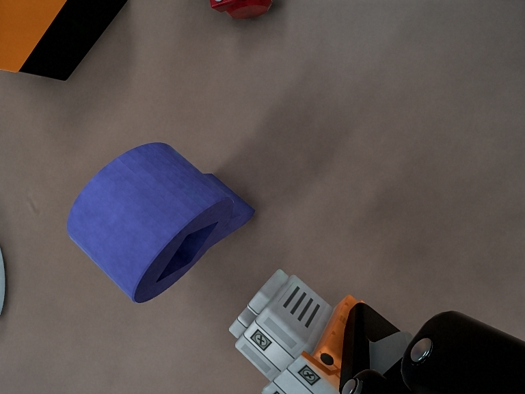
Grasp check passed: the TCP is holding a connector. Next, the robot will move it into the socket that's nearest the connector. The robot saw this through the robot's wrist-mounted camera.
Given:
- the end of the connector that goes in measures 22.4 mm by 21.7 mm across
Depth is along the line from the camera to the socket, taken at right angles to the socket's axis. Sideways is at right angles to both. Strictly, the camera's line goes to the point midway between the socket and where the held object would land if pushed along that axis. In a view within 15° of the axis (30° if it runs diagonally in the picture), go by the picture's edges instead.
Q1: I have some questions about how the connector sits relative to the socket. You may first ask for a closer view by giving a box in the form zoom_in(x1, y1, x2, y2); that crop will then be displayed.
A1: zoom_in(150, 74, 470, 394)
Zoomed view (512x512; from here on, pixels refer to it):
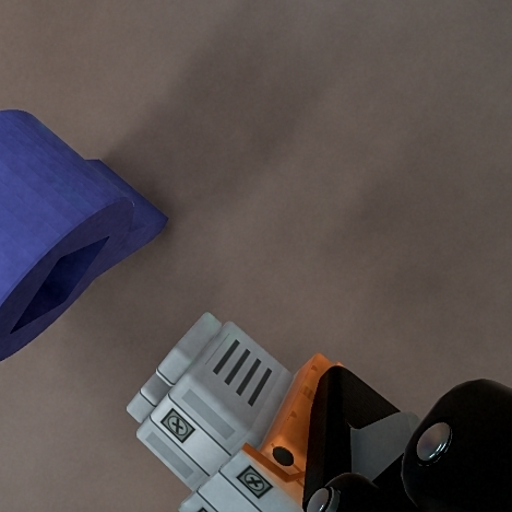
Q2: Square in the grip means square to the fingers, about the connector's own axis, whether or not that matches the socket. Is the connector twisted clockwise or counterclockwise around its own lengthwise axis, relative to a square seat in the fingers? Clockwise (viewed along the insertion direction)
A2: counterclockwise
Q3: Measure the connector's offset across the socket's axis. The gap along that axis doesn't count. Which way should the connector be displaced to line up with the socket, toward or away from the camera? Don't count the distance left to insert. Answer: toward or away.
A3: away
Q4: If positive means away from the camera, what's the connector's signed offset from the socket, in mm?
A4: -6.9 mm
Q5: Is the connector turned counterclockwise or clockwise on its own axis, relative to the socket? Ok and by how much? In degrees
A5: counterclockwise, 12°
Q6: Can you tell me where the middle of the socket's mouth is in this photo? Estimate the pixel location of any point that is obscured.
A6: (62, 282)
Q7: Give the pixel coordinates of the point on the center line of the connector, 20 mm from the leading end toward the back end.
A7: (239, 427)
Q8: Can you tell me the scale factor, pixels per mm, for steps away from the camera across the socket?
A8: 1.1
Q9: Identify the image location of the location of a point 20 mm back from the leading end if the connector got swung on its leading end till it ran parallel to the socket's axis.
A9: (239, 426)
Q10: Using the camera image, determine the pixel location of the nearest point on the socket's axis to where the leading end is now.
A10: (157, 370)
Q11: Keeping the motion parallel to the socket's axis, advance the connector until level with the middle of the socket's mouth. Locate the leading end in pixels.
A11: (66, 267)
